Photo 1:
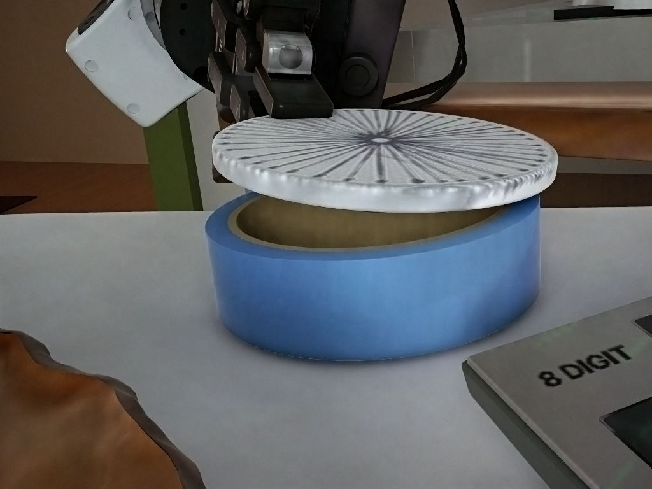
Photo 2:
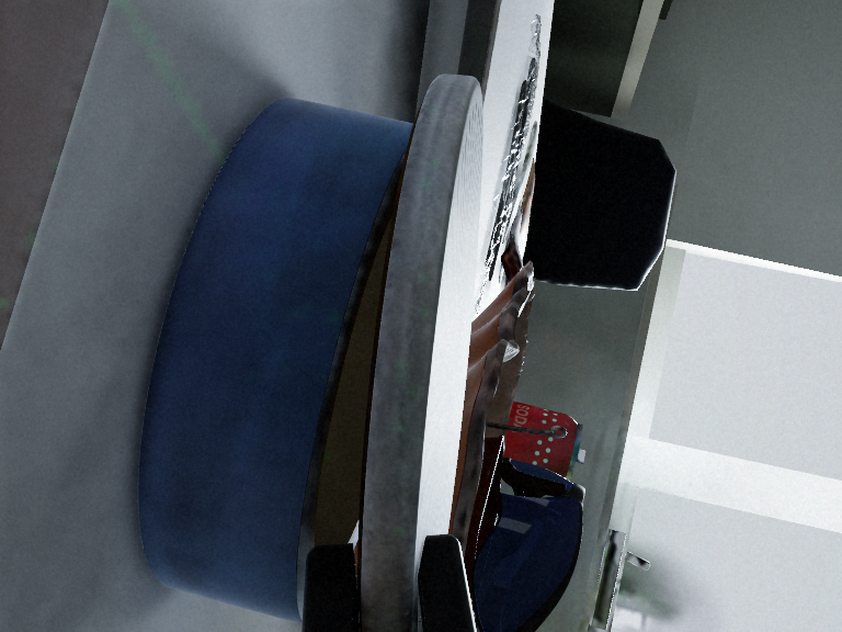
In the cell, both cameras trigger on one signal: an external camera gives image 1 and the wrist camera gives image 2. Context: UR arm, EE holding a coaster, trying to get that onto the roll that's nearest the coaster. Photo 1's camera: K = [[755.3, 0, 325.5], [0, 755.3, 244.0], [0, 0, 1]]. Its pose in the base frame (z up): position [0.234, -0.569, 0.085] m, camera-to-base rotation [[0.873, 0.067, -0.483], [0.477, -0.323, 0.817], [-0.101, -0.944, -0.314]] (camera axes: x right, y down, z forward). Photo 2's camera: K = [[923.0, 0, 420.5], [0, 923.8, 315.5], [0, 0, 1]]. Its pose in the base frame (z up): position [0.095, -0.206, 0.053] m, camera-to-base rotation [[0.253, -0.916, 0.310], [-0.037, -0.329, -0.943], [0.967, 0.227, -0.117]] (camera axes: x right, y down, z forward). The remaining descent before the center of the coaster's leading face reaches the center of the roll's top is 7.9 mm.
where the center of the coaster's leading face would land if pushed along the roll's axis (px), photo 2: [366, 364]
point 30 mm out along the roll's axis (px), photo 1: [360, 100]
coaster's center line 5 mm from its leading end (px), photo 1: [382, 148]

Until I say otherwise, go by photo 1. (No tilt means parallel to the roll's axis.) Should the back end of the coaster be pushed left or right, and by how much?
Left, 7°

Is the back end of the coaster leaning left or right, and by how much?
Right, 7°
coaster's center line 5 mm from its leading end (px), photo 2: [438, 377]
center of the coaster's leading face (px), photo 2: [409, 374]
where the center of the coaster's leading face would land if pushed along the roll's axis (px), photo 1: [383, 189]
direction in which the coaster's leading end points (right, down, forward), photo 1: [-0.02, 0.93, 0.35]
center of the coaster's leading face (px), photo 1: [381, 164]
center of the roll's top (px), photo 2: [378, 374]

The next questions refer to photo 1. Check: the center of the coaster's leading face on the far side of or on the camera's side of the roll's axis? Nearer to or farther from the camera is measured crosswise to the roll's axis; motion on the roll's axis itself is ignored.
far side

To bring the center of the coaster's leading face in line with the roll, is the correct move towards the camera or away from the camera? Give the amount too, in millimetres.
15.5 mm towards

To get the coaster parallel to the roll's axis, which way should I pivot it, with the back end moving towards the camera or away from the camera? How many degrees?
2 deg away

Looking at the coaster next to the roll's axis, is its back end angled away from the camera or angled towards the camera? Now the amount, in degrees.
2 deg towards

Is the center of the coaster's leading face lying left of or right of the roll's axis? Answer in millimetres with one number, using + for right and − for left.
4.6

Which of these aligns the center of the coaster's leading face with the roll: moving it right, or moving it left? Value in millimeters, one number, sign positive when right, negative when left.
-4.6
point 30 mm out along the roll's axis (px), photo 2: [529, 411]
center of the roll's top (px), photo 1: [369, 203]

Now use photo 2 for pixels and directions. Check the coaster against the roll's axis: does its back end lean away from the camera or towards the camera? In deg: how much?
0 deg
